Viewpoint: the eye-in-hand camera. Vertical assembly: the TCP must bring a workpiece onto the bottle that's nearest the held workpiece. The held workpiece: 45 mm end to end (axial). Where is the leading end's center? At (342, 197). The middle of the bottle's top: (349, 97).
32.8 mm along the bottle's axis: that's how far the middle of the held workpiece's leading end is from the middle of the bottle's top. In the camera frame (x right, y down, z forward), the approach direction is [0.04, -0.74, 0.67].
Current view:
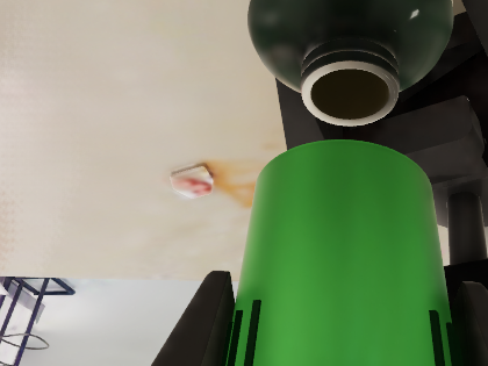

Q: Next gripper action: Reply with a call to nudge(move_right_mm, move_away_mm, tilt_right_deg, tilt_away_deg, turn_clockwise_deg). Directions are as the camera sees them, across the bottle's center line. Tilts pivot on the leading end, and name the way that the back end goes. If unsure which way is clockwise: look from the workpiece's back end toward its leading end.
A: nudge(1.8, 6.4, 0, 6, 0)
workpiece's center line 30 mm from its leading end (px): (340, 348)
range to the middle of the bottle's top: 13.3 cm
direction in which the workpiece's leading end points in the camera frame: [0.06, -0.67, 0.74]
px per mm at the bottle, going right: 3.9
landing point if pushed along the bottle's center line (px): (342, 81)
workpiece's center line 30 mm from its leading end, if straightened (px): (342, 354)
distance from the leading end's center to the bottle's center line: 6.6 mm
